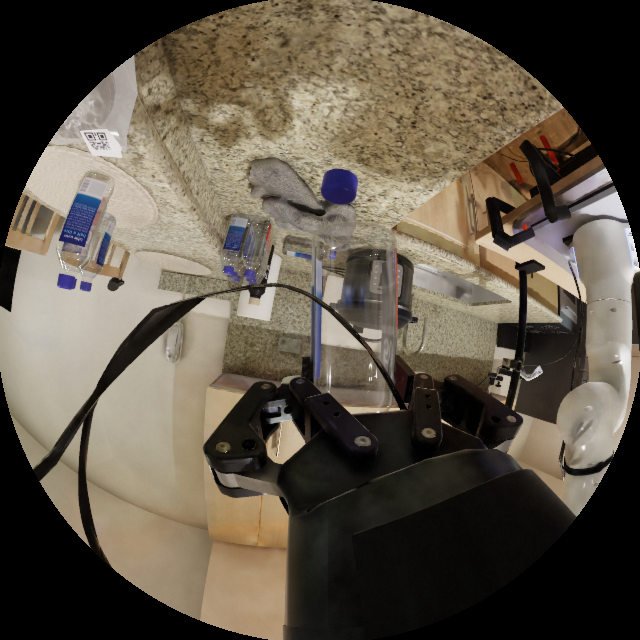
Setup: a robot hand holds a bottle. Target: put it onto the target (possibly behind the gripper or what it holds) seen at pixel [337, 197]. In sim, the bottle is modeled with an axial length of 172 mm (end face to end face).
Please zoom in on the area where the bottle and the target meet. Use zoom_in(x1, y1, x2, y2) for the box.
zoom_in(240, 90, 470, 320)
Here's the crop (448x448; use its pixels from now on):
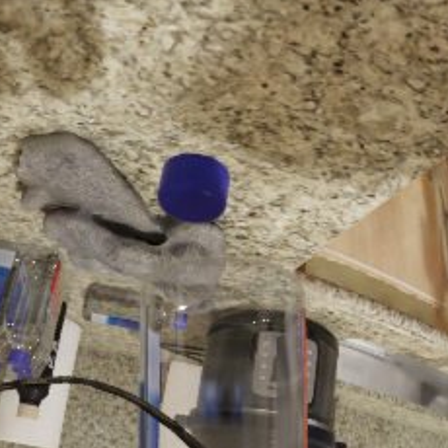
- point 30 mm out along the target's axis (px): (180, 266)
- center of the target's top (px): (190, 208)
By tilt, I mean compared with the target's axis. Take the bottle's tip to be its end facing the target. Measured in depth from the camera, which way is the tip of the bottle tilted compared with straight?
Toward the camera
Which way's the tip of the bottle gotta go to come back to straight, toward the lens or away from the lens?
Away
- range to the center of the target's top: 19.8 cm
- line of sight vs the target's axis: 55 deg
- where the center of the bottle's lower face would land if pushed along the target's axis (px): (229, 211)
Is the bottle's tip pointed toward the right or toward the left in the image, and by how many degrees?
Toward the left, 9°
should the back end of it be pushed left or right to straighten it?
left
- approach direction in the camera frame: [0.16, -0.99, 0.05]
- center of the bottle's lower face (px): (220, 279)
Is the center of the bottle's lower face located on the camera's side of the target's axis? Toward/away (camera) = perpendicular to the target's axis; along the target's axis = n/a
yes
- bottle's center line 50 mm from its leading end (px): (221, 402)
